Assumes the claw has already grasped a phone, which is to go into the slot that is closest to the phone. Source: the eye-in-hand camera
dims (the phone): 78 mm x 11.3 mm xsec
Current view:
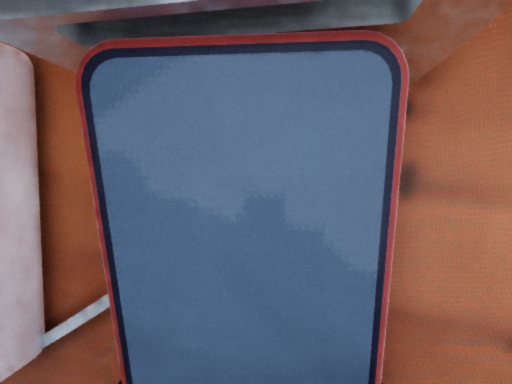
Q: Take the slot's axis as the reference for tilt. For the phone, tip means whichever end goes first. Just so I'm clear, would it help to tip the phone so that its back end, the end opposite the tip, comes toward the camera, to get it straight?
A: Yes
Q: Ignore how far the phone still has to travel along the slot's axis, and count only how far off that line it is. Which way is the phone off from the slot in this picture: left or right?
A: right
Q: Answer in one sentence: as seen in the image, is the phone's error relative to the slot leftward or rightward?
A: Its error is rightward.
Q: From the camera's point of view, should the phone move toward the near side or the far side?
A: Toward the near side.
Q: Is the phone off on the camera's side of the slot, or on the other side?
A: the other side
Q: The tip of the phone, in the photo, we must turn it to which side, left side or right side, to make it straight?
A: right
